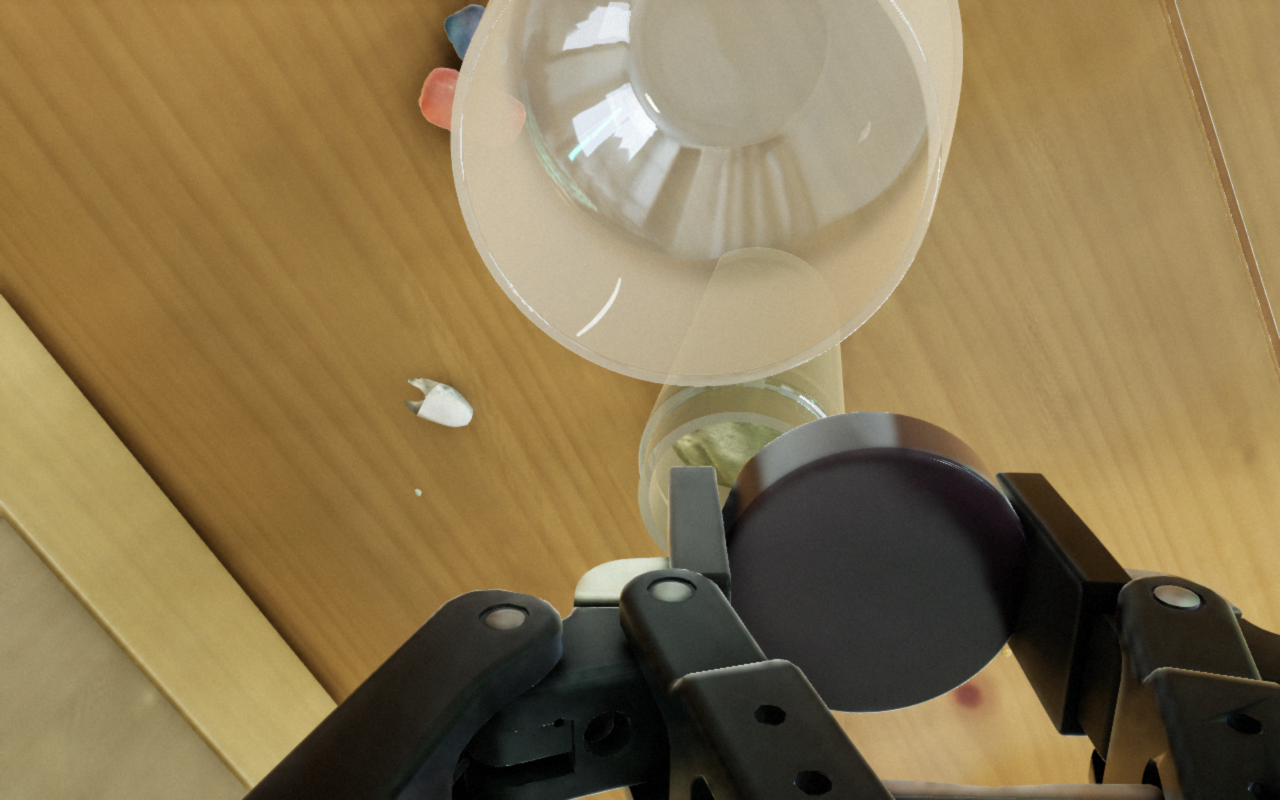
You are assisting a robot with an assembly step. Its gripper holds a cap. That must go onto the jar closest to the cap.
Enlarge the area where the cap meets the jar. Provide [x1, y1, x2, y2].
[420, 40, 1180, 800]
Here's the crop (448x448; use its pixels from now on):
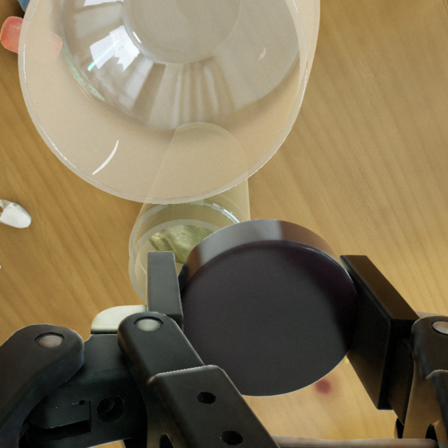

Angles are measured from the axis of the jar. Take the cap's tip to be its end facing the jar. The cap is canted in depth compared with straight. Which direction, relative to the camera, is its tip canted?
Away from the camera

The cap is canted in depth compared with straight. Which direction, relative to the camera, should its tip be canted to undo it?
Toward the camera

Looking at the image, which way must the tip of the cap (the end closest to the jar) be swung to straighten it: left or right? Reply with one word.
right

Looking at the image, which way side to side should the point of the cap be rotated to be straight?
Right

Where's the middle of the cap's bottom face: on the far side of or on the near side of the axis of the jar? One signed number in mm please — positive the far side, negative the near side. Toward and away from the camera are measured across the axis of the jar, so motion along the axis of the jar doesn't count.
-16.3

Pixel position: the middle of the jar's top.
(188, 272)

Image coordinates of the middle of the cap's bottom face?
(258, 297)

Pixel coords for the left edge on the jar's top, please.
(128, 270)

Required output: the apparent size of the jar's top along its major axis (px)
121 px

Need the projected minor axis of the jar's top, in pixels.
100 px

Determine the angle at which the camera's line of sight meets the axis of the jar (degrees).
32.9°

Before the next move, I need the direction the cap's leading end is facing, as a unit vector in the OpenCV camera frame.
[0.02, -0.41, 0.91]

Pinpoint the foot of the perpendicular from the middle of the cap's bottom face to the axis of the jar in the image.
(180, 344)

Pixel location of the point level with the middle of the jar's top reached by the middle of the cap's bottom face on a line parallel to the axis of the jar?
(253, 228)

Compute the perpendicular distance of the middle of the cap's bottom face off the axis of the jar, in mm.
25.6 mm
